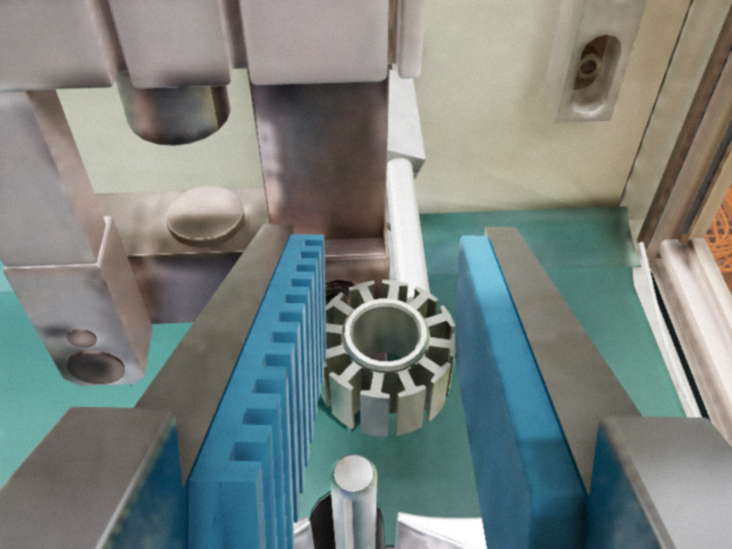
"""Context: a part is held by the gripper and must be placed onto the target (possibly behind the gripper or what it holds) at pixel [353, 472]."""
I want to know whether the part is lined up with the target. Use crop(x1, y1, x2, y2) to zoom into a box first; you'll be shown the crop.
crop(240, 249, 540, 549)
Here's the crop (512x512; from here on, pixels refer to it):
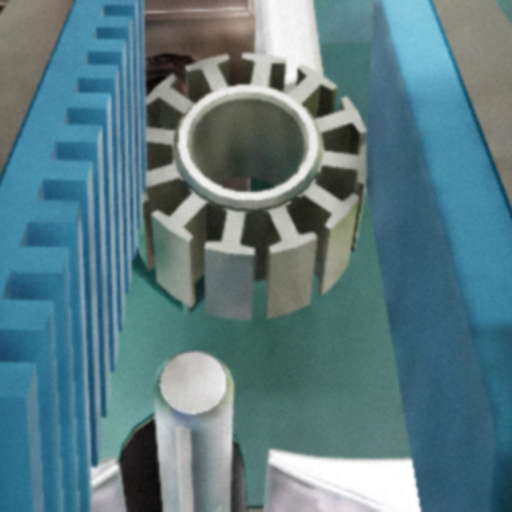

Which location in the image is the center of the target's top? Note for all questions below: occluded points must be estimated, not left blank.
(193, 381)

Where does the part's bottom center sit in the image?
(245, 223)

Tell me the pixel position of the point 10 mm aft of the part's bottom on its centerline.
(247, 151)

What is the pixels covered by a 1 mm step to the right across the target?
11.0

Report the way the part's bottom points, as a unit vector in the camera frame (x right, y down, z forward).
[0.00, 0.63, 0.78]

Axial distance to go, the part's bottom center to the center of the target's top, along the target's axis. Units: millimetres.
23.2 mm

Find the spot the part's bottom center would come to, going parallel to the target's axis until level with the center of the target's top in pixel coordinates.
(240, 360)

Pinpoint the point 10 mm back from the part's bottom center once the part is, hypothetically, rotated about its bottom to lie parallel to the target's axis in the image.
(248, 148)

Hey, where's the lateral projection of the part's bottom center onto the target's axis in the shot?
(189, 246)

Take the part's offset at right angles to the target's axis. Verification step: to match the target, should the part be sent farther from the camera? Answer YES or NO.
NO

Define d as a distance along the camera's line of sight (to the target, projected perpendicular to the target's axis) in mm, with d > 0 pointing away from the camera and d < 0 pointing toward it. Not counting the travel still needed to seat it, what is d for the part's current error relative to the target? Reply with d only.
2.1

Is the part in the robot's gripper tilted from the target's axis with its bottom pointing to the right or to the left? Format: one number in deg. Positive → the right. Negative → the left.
0

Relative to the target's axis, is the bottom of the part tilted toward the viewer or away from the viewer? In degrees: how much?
1° away
